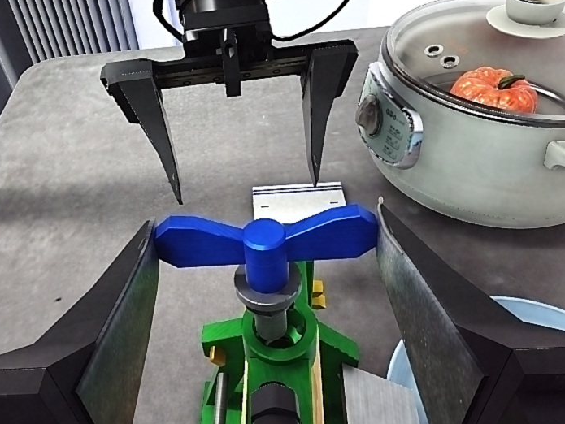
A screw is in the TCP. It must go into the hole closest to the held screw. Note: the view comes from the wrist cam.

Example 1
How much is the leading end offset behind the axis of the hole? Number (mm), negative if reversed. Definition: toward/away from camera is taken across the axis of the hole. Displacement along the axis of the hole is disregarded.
-3.0
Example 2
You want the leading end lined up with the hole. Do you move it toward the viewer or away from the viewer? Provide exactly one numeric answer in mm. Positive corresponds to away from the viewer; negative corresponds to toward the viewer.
+3.0
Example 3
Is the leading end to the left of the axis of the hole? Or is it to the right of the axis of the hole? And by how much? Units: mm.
left, 3.0 mm
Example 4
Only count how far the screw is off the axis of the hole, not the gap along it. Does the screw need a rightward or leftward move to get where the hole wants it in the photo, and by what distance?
Rightward, 3.0 mm
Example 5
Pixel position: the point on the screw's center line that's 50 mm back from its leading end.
(264, 236)
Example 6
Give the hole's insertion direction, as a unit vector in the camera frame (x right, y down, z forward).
[0.08, 0.74, 0.66]
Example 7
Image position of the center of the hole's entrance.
(278, 324)
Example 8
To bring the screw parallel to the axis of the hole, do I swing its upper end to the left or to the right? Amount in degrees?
right, 1°
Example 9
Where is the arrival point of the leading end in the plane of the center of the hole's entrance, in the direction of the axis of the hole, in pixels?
(271, 331)
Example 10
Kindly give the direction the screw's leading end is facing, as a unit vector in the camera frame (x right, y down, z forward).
[0.10, 0.80, 0.59]
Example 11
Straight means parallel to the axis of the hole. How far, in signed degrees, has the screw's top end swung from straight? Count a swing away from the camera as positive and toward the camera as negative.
+5°
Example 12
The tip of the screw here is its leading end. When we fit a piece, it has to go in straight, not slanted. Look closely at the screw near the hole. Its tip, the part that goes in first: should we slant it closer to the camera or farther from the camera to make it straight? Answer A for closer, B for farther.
B
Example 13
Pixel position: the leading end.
(271, 329)
